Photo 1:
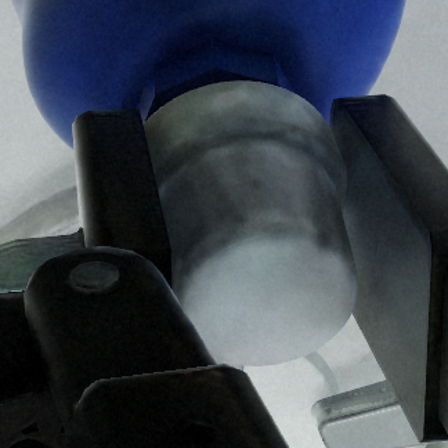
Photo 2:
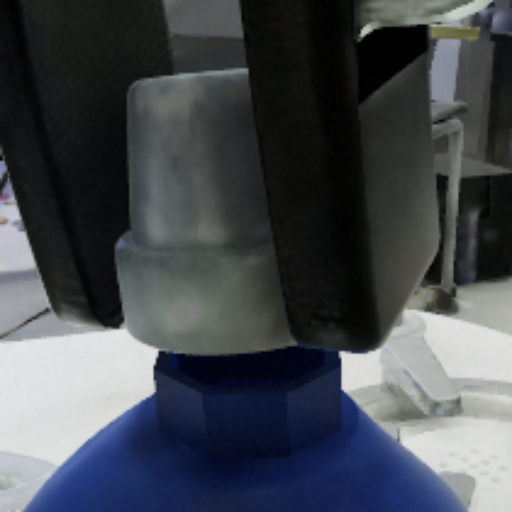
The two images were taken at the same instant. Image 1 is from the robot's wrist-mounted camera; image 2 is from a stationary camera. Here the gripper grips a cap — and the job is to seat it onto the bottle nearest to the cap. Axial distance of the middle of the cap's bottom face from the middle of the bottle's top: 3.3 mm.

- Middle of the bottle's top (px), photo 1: [220, 141]
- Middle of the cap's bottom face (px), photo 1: [228, 167]
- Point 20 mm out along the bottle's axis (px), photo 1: [232, 249]
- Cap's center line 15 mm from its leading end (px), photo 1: [253, 249]
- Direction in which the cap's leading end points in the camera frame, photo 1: [-0.05, -0.53, 0.85]
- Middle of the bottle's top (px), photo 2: [248, 350]
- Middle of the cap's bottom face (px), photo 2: [247, 312]
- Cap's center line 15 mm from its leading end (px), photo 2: [231, 162]
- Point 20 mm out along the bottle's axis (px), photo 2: [246, 148]
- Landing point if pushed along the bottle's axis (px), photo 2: [248, 343]
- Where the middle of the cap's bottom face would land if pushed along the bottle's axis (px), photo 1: [227, 151]
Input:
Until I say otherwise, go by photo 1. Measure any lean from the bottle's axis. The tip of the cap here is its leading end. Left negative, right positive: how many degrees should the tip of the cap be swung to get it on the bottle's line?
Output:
6°
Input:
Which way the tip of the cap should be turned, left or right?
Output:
It should be turned to the right.
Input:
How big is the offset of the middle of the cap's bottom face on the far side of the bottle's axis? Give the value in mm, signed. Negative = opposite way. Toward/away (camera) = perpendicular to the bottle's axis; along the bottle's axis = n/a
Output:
+1.5
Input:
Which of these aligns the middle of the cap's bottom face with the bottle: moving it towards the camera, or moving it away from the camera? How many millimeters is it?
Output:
1.5 mm towards
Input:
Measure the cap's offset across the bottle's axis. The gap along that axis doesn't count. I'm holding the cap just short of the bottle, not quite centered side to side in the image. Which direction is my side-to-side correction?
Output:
Leftward.
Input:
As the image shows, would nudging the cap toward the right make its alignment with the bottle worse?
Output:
Yes
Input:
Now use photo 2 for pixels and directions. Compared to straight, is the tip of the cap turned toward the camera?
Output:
Yes
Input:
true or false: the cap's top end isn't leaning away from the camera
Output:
false
